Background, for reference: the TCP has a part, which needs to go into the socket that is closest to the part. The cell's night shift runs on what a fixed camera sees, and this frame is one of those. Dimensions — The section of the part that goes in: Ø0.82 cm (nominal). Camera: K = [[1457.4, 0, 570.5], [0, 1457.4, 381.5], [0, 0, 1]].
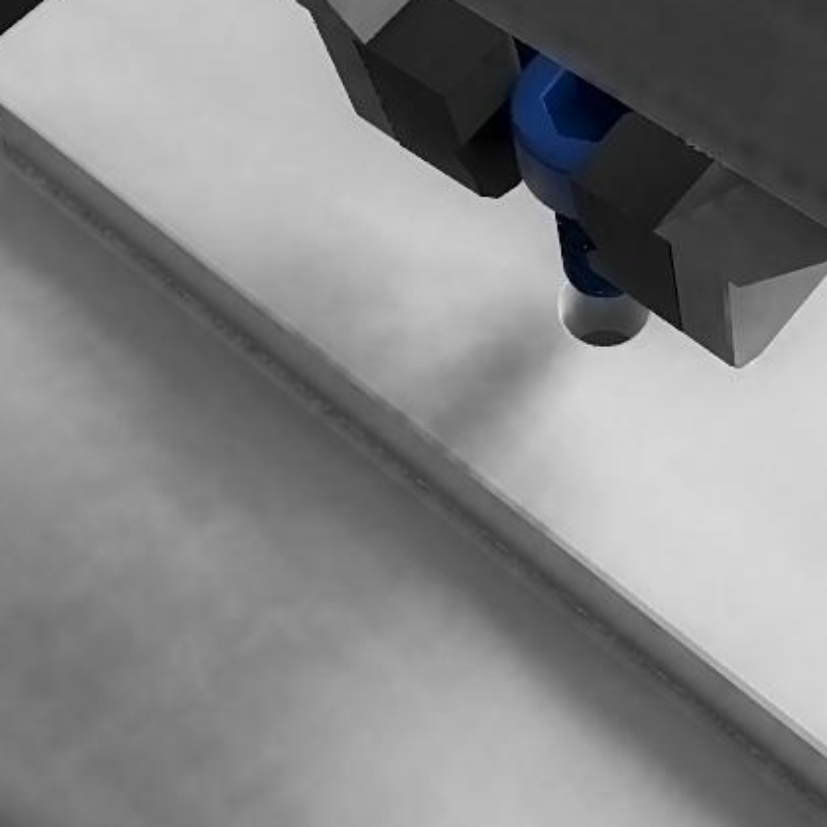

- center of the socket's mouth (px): [604, 305]
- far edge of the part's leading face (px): [606, 224]
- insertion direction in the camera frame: [0.02, 0.43, 0.90]
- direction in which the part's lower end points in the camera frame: [0.07, 0.37, 0.93]
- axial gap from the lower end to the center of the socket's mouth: 0.0093 m
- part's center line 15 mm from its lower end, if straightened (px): [606, 175]
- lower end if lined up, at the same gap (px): [604, 259]
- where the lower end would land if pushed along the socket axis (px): [606, 309]
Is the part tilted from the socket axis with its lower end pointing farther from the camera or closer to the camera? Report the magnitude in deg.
4° farther
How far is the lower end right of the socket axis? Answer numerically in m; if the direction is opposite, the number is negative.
0.0002
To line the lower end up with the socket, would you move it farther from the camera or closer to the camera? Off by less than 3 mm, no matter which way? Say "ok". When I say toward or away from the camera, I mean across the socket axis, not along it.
ok
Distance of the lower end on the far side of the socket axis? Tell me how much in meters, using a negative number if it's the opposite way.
-0.0004
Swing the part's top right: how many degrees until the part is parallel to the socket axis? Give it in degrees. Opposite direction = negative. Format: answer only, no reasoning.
3
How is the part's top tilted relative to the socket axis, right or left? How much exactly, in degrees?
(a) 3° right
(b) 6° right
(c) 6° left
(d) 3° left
d
